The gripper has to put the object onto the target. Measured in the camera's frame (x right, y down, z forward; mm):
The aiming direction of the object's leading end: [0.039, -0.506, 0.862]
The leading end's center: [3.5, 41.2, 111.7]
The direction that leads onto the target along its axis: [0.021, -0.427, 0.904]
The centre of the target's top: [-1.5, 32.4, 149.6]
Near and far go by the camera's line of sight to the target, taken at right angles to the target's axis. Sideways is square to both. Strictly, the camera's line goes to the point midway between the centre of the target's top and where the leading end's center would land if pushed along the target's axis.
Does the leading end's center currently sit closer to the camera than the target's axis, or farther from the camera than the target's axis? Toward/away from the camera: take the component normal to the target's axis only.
closer
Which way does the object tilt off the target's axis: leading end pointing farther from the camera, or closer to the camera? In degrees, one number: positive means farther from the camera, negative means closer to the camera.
-5
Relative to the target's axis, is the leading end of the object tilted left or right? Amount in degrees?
1 degree right
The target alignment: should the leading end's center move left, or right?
left
